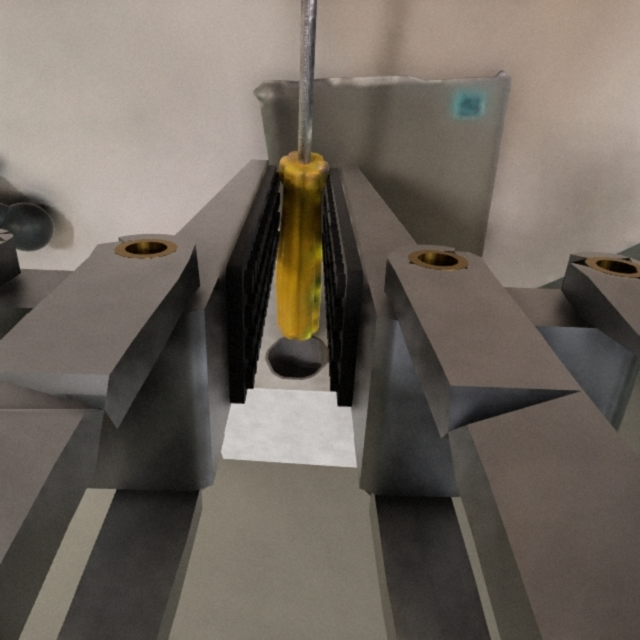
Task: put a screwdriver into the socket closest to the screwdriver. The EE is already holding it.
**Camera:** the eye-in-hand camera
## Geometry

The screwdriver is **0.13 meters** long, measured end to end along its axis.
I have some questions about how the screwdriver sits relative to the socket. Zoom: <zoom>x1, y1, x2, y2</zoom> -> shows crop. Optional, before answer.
<zoom>190, 190, 470, 470</zoom>
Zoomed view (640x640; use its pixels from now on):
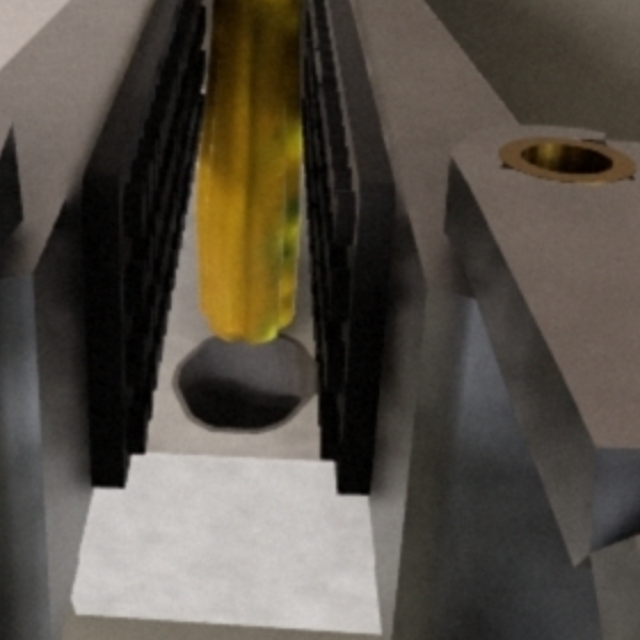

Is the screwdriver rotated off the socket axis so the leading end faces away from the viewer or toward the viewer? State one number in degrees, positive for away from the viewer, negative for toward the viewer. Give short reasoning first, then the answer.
Leading end at (247, 318)
30 mm back along its center line: (252, 145)
If it were straight, that would be at (222, 136)
The difference has a component of 10.9 px toward the viewer
At about 4.94 px/mm, that's 10.9 / 4.94 = 2.2 mm
Its back end leans asin(2.2 / 30) = 4° that way, so its leading end points away from the viewer
Answer: 4

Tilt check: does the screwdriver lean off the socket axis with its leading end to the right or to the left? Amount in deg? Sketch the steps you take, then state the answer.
Leading end at (247, 318)
30 mm back along its center line: (252, 145)
If it were straight, that would be at (222, 136)
The difference has a component of 28.1 px to the right
At about 8.48 px/mm, that's 28.1 / 8.48 = 3.3 mm
Its back end leans asin(3.3 / 30) = 6° that way, so its leading end points to the left
Answer: Left, 6°

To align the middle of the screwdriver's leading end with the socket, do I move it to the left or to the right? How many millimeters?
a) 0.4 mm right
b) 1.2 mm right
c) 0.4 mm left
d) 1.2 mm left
d

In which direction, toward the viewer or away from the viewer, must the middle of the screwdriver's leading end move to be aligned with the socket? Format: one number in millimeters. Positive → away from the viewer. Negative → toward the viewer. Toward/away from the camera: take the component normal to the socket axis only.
-8.6

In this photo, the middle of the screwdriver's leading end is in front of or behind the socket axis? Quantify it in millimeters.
Behind, 8.6 mm
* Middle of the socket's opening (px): (246, 377)
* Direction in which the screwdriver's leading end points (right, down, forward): [-0.05, 0.69, 0.72]
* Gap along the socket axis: 2.5 mm
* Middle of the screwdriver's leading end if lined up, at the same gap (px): (244, 364)
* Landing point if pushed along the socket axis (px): (248, 331)
